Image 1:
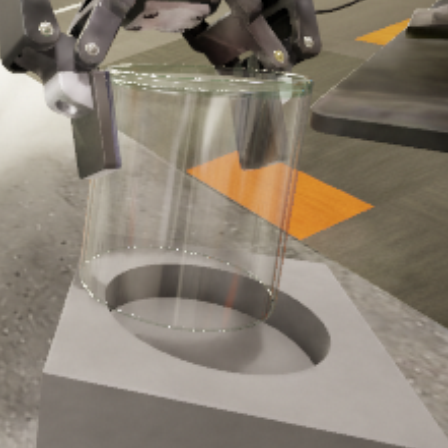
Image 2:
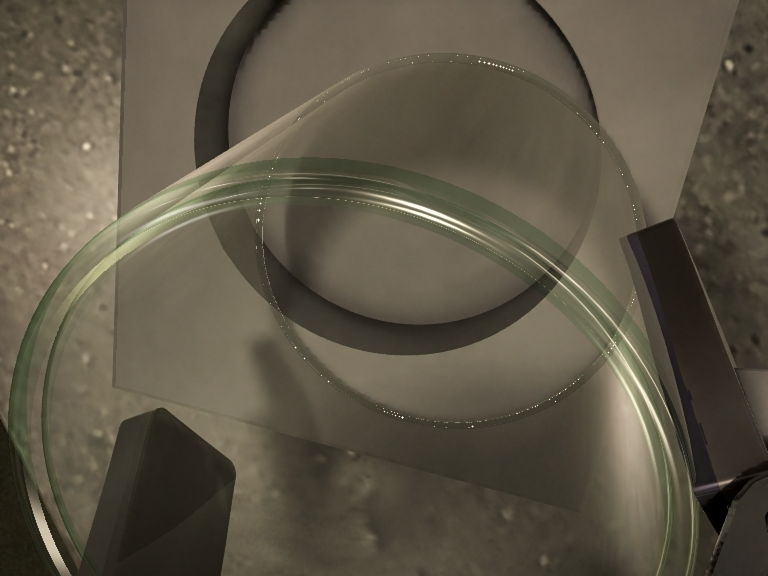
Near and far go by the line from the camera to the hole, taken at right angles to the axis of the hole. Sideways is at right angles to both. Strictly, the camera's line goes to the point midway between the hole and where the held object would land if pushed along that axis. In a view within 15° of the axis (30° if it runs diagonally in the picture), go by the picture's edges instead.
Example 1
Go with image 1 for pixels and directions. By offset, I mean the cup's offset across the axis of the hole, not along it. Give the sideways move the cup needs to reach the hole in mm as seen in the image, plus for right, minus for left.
+16.8 mm
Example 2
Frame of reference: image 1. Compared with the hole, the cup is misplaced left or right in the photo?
Left
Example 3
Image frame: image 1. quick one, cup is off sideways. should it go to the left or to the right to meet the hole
to the right
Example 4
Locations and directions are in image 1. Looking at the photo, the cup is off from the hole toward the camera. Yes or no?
No
